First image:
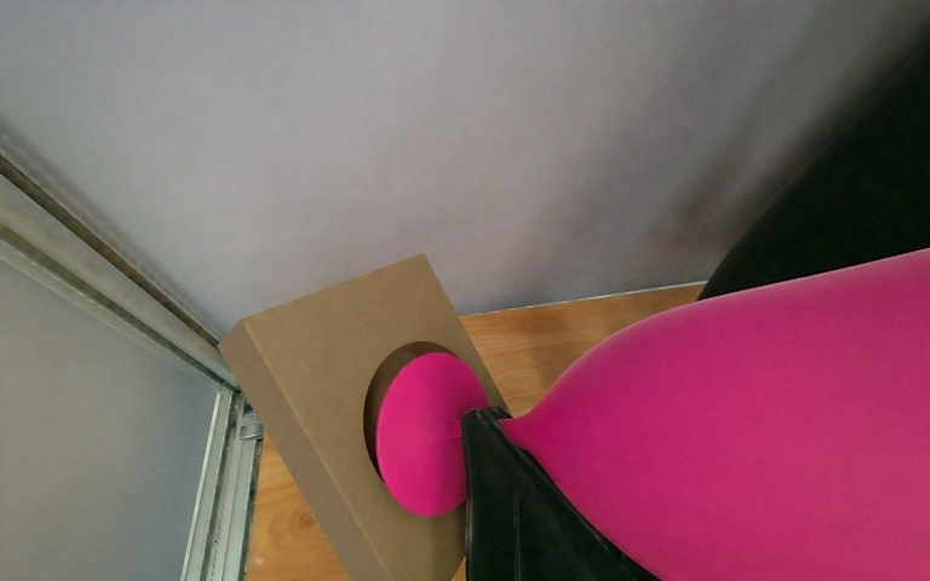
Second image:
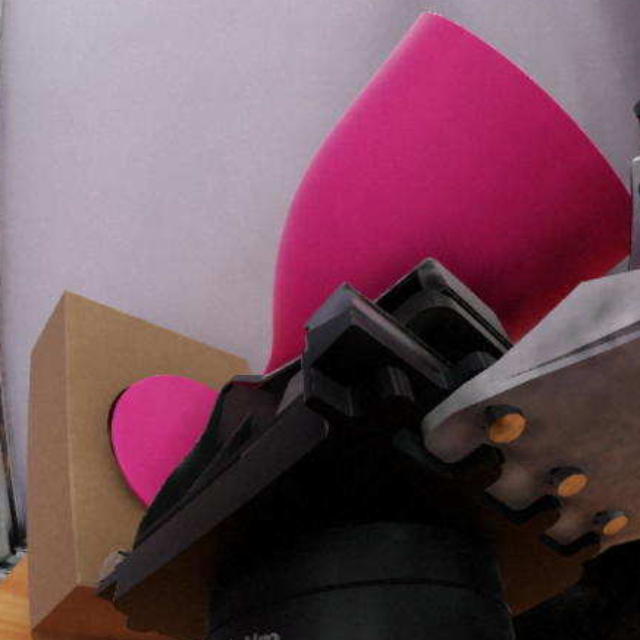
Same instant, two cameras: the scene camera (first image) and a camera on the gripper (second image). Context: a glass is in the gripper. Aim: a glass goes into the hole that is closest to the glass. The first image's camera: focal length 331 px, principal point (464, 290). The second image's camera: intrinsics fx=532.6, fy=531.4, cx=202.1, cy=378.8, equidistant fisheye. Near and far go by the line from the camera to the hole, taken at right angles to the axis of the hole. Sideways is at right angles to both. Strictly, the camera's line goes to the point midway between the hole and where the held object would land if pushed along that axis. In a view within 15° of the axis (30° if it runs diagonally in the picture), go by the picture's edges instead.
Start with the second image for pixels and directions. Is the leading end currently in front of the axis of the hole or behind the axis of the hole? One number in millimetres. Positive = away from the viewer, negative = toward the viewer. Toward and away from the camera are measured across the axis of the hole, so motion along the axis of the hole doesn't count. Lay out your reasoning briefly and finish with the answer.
The second image: leading end at (198, 455), hole at (195, 455)
The first image: leading end at (440, 427), hole at (432, 414)
Let g be the gap along the axis, d the offset away from the second image's camera, and s the offset to the right in the second image
s ≈ 0.8 mm
In the second image it looks 0.7 mm out along the axis: 0.8 g + 0.61 d = 0.7
In the first image it looks 6.8 mm across the axis (down is positive): -0.97 d + 0.26 s = 6.8
Solving: g = 6.1 mm, d = -6.8 mm
Answer: -6.8
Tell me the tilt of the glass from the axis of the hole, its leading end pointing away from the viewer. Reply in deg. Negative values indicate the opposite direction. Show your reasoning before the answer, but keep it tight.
If it were straight, the glass would be seen about 53° from end-on
It's seen about 47° from end-on
Its rear end leans 53 - 47 = 6° toward the viewer, so its leading end points away from the viewer
Answer: +6
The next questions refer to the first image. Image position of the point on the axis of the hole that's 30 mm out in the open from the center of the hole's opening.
(471, 407)
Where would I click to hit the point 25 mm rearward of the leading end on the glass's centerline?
(475, 429)
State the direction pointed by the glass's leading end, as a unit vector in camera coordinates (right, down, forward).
[-0.72, 0.24, 0.65]
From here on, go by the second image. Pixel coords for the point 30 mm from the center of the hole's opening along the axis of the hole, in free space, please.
(238, 409)
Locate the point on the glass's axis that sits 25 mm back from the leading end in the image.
(234, 421)
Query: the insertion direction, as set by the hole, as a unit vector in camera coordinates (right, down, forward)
[-0.55, 0.66, 0.51]
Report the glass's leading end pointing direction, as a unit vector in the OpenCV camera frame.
[-0.54, 0.59, 0.60]
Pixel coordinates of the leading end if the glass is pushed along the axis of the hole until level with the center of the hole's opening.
(189, 463)
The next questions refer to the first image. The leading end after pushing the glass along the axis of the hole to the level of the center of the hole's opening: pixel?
(432, 428)
